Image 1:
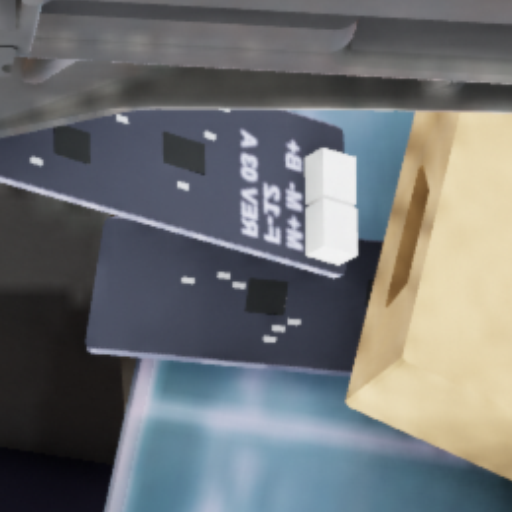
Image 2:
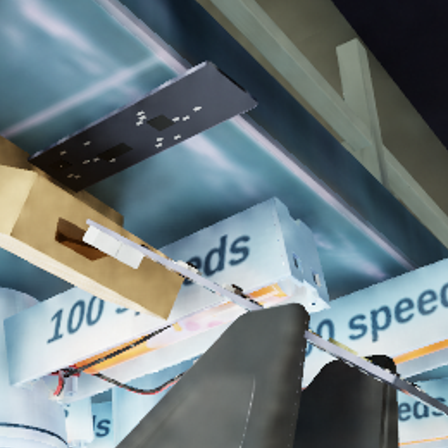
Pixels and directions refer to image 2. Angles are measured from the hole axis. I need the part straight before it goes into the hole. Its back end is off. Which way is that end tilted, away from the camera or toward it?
Toward the camera.
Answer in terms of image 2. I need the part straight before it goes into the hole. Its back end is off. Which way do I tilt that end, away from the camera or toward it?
Away from the camera.
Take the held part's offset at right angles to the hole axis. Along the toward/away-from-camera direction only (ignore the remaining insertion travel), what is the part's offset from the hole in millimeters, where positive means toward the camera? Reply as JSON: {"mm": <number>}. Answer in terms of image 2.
{"mm": -1.9}
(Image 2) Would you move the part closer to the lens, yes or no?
Yes
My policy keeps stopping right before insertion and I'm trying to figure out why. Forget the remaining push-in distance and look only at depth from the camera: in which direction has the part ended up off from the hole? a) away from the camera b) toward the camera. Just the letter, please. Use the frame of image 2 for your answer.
a
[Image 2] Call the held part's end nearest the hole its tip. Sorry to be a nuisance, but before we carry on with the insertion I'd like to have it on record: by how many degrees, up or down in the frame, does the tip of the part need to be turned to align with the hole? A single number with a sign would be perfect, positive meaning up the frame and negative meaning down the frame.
-7°
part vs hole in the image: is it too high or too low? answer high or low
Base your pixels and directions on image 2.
high
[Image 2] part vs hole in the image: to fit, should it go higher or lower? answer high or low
low
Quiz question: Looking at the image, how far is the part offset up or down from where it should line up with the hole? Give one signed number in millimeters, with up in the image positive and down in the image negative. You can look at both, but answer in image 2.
+1.3 mm
